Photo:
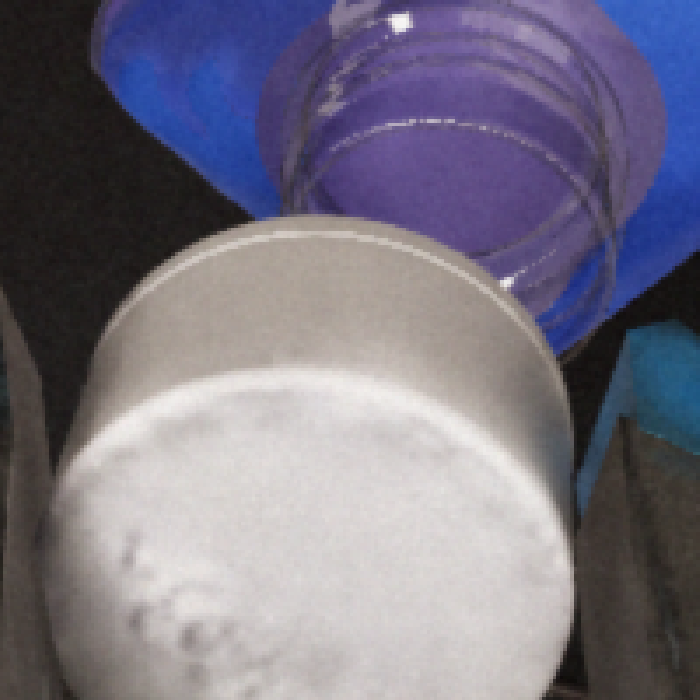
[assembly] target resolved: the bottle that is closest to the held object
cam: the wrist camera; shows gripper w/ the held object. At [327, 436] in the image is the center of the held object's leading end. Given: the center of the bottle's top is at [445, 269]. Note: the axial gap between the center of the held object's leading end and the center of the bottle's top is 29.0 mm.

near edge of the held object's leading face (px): [341, 213]
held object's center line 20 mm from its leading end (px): [304, 582]
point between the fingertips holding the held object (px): [324, 345]
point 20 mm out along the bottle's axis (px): [441, 387]
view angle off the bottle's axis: 32 degrees
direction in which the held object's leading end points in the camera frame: [0.02, -0.49, 0.87]
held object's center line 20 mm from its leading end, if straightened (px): [306, 602]
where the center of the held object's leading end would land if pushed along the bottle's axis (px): [350, 256]
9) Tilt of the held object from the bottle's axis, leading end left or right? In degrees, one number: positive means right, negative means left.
0
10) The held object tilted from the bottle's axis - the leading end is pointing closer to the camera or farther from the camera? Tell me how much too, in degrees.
farther, 5 degrees
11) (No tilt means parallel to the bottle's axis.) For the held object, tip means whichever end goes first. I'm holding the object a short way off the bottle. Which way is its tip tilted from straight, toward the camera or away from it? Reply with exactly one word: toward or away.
away
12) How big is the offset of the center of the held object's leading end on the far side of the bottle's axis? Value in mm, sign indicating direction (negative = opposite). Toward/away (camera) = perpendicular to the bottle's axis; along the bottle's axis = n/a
-0.5
